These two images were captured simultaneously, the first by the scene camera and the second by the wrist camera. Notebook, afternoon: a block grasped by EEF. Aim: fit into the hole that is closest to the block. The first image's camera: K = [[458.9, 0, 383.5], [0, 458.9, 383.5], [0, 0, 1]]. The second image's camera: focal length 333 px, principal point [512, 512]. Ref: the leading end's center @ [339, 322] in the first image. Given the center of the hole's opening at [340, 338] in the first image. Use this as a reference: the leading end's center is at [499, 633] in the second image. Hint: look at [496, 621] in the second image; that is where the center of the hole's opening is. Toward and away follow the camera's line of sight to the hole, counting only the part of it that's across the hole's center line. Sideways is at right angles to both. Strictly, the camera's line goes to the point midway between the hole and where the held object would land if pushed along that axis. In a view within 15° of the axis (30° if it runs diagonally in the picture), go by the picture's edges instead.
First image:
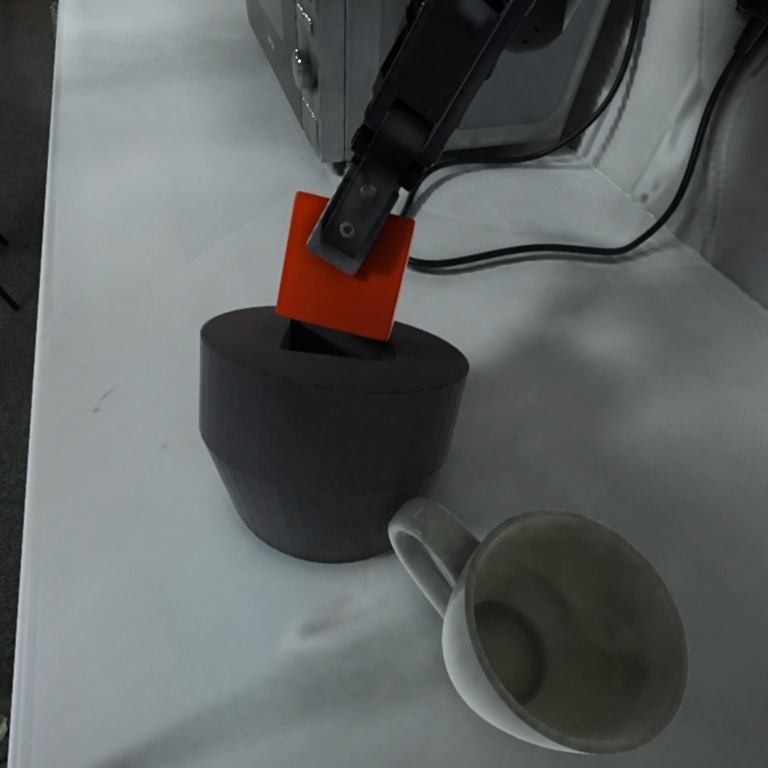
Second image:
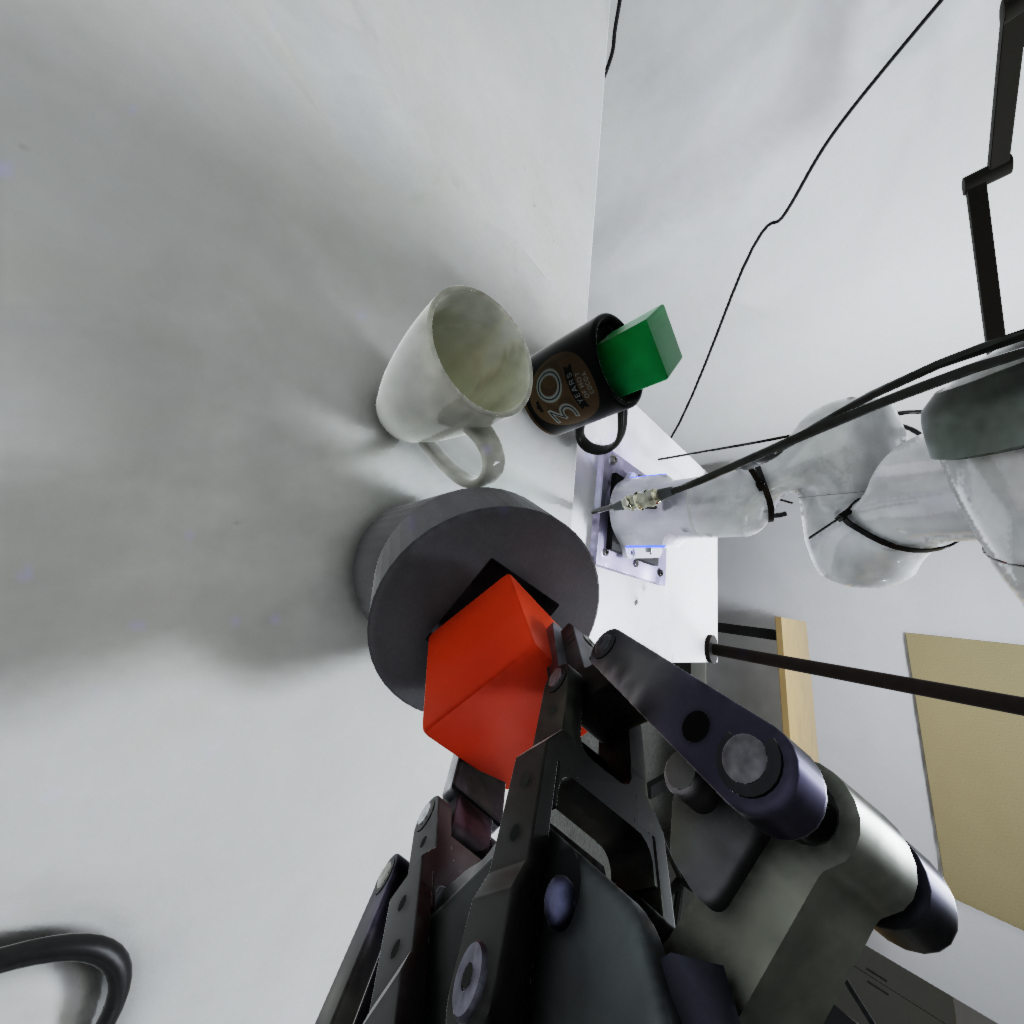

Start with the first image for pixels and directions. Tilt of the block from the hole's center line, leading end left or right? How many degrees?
Left, 5 degrees
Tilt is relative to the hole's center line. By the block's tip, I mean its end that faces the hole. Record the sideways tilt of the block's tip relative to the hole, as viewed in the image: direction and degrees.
Left, 5°
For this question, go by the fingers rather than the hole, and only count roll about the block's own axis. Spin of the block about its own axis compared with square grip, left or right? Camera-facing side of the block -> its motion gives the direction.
Left
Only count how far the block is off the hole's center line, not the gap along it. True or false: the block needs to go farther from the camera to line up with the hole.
False
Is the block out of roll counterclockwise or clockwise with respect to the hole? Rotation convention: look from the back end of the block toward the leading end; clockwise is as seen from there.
Clockwise
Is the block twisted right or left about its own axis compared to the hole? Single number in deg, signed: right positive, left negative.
-10
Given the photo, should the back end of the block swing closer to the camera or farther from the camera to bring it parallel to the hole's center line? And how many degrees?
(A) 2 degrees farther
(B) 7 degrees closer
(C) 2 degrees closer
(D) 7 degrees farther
B
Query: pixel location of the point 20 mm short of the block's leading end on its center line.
[348, 280]
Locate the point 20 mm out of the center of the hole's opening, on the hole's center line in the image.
[345, 297]
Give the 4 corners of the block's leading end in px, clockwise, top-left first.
[274, 314], [301, 306], [392, 328], [387, 342]
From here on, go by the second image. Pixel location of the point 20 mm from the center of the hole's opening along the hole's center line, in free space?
[507, 645]
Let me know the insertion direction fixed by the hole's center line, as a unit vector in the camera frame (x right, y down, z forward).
[-0.31, -0.27, 0.91]
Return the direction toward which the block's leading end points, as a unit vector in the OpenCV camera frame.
[-0.18, -0.31, 0.93]
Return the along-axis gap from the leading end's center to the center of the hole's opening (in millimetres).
7.4 mm
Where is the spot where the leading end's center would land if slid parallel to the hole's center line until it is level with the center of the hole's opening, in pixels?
[495, 625]
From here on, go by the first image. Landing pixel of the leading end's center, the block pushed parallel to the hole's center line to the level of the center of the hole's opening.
[337, 337]
